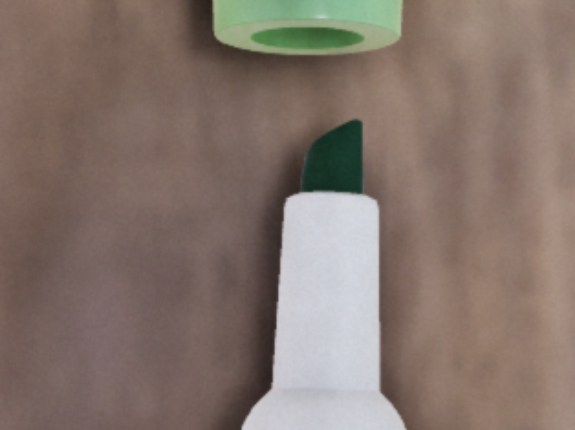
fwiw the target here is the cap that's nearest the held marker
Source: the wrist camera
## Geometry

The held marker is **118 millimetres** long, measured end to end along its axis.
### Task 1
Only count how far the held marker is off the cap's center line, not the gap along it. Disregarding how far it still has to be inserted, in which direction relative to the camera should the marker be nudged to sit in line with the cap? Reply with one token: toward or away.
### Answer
toward
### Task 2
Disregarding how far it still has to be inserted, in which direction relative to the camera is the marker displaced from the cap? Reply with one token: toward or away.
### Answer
away
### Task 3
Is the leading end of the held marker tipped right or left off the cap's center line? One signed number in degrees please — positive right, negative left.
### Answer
1.3
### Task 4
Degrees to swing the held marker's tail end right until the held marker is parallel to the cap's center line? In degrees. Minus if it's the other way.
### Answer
1.3
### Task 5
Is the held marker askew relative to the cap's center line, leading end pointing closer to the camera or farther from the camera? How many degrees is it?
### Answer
Farther, 1.4°
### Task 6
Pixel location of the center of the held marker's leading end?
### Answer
(343, 120)
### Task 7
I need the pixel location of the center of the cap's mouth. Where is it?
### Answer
(307, 38)
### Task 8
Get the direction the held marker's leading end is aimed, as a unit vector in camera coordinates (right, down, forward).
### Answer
[0.03, -1.00, -0.02]
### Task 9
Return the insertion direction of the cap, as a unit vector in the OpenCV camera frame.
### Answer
[0.01, -1.00, -0.05]
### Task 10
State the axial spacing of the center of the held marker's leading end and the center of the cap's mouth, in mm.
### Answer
6.6 mm
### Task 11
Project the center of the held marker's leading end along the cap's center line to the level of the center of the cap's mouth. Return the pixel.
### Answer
(344, 41)
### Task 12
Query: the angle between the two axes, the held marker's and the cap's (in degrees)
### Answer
2.0°
